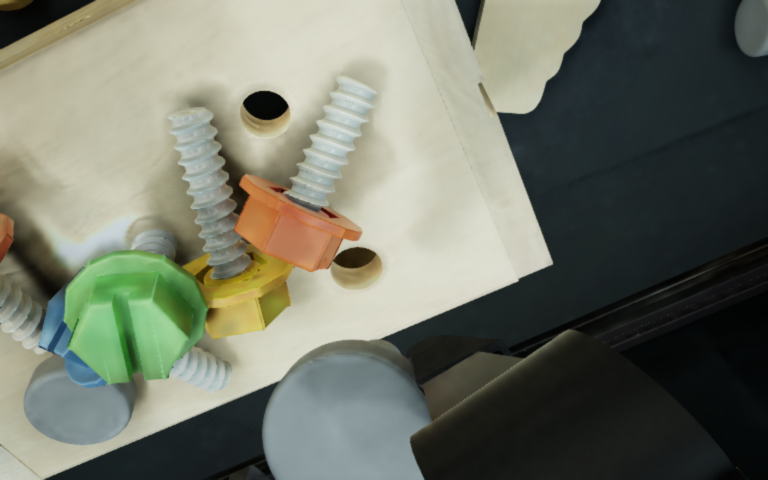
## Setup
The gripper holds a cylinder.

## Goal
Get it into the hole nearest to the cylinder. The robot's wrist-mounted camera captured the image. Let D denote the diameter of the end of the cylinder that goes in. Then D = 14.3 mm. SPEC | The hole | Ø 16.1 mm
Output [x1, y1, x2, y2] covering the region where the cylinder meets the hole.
[200, 160, 520, 480]
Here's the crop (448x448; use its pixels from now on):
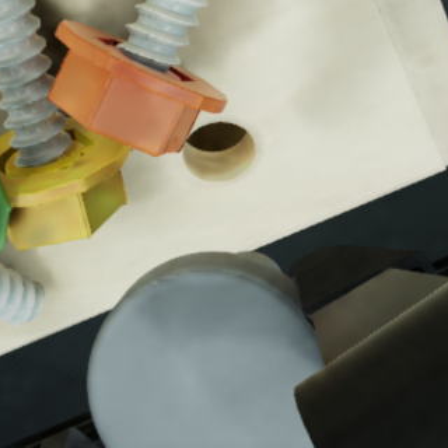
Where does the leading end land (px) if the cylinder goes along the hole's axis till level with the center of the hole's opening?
[226, 154]
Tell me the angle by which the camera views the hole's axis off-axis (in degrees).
36.1°
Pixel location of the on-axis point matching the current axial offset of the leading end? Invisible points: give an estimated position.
[239, 286]
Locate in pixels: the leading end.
[248, 288]
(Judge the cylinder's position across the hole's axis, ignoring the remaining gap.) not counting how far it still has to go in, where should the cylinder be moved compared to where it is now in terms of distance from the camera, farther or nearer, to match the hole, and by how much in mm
nearer, 1 mm
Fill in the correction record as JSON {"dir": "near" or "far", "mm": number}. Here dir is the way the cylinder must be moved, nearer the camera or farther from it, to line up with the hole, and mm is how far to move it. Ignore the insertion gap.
{"dir": "near", "mm": 1}
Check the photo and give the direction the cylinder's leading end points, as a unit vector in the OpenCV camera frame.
[0.09, -0.07, 0.99]
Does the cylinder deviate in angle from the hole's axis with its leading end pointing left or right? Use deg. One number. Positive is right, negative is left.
+8.0
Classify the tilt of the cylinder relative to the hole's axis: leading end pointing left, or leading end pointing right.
right
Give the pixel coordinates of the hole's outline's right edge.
[255, 146]
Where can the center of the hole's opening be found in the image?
[219, 152]
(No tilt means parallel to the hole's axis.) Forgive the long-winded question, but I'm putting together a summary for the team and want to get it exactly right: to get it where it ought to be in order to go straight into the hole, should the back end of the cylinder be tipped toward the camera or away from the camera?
Away
